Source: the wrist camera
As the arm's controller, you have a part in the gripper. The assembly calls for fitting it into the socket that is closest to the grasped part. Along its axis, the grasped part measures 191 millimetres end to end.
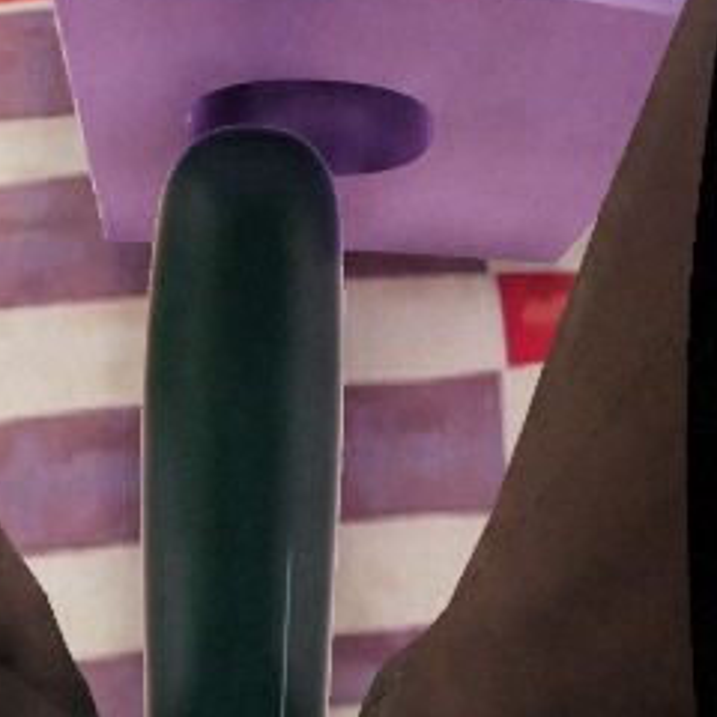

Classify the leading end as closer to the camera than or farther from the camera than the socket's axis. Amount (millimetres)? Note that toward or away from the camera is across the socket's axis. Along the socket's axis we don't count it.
Farther, 0.4 mm
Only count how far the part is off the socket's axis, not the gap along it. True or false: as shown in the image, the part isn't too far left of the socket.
False
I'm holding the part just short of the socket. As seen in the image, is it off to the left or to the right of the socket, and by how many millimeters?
To the left, 4.9 mm
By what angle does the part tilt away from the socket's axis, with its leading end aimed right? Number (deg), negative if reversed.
0
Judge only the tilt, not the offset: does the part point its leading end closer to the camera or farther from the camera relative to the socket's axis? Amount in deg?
0°
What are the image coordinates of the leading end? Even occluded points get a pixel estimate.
[253, 135]
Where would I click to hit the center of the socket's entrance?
[310, 131]
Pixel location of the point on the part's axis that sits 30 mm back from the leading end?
[240, 484]
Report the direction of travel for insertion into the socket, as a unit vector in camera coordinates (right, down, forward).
[0.00, -0.99, 0.16]
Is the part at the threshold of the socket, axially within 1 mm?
Yes
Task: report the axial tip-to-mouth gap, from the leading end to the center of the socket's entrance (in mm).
0.3 mm
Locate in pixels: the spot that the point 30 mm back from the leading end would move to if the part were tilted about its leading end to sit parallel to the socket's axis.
[242, 485]
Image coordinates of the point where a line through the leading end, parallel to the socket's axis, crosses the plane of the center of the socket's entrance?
[253, 132]
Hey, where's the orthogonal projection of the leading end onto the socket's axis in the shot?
[310, 134]
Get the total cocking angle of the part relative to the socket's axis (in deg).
0°
